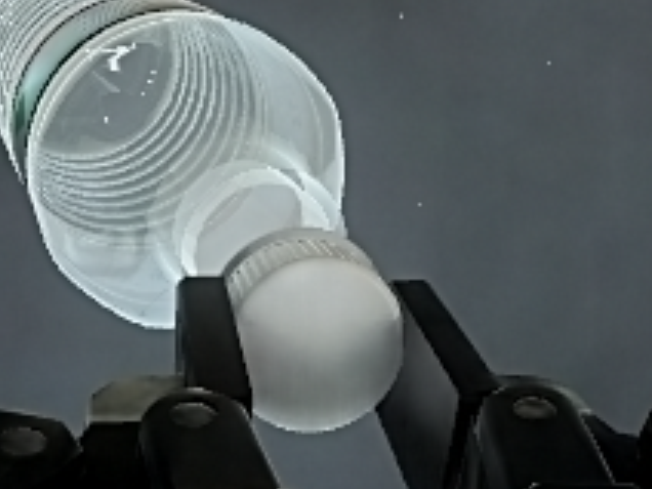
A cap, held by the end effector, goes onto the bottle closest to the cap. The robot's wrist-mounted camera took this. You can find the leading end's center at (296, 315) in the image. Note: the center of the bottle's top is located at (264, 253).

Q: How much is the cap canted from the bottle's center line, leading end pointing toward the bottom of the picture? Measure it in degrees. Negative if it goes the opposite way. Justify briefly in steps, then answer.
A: Leading end at (296, 315)
10 mm back along its center line: (309, 335)
If it were straight, that would be at (318, 341)
The difference has a component of 6.7 px toward the top of the picture
At about 6.52 px/mm, that's 6.7 / 6.52 = 1.0 mm
Its tail end leans asin(1.0 / 10) = 6° that way, so its leading end points toward the bottom of the picture
Answer: +6
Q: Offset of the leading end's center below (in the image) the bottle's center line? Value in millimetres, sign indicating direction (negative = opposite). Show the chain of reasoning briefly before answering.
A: Leading end at (296, 315), bottle at (264, 253)
Gap along the axis ≈ 6.2 mm
Pushed straight on, it lands at (283, 300)
Its miss has a component of 49.0 px toward the bottom of the picture
Scale that way ≈ 6.17 px/mm
Offset = 49.0 / 6.17 = 7.9 mm
Answer: +7.9
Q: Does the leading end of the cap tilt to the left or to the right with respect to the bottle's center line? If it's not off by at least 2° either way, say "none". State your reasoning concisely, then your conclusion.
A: Leading end at (296, 315)
10 mm back along its center line: (309, 335)
If it were straight, that would be at (318, 341)
The difference has a component of 9.8 px to the left
At about 6.7 px/mm, that's 9.8 / 6.7 = 1.5 mm
Its tail end leans asin(1.5 / 10) = 9° that way, so its leading end points to the right
Answer: Right
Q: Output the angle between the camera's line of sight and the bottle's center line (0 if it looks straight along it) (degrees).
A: 26
